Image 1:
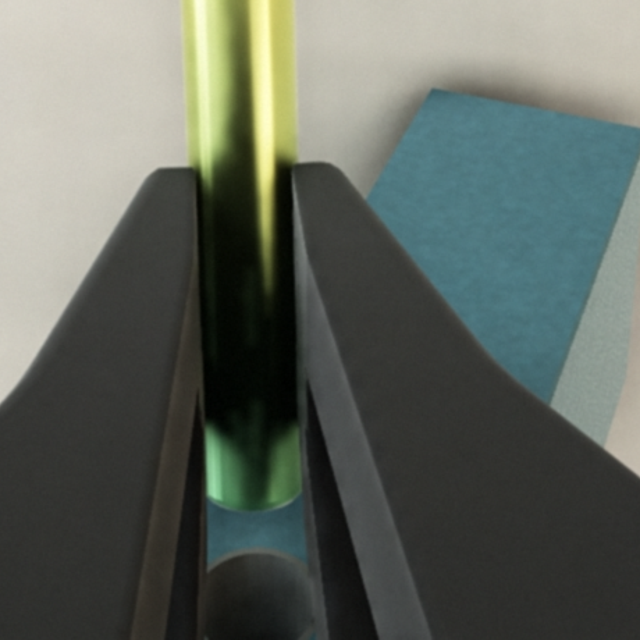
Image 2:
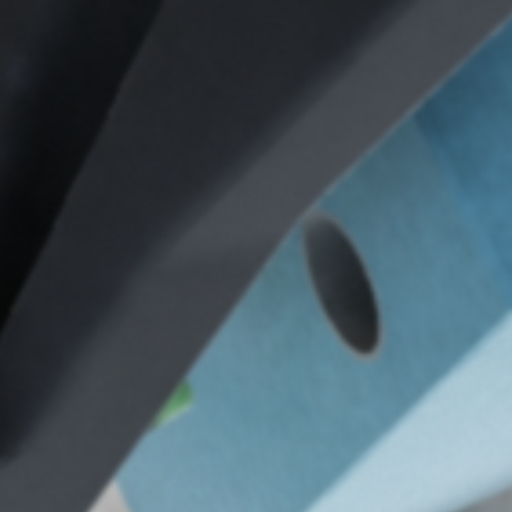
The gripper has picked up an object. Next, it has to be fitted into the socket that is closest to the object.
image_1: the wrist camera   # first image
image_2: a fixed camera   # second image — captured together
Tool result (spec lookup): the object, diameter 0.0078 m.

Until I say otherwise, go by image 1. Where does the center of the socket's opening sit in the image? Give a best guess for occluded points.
x=254, y=602

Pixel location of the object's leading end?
x=253, y=496

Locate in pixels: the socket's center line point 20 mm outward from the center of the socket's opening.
x=242, y=408

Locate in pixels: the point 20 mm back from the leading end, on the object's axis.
x=245, y=237

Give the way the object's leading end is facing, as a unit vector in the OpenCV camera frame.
[0.03, 0.98, 0.21]

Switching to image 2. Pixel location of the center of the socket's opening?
x=341, y=285

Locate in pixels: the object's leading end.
x=176, y=343

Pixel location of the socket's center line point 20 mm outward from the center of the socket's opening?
x=63, y=399

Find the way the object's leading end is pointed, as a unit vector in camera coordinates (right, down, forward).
[0.85, -0.52, 0.01]

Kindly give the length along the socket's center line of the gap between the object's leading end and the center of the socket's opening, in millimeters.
11.8

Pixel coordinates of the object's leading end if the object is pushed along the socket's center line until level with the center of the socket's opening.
x=338, y=277

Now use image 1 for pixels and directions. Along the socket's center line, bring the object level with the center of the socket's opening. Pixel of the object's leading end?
x=260, y=606

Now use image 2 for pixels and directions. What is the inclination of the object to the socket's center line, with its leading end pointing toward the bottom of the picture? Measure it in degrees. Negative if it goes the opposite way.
-9

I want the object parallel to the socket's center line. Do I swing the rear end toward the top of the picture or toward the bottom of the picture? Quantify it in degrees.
9 degrees up

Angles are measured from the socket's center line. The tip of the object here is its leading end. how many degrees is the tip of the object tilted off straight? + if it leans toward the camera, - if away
+14°

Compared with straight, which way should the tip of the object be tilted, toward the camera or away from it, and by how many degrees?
Away from the camera, 14°

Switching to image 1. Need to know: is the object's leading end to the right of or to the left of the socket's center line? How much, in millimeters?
0.4 mm right
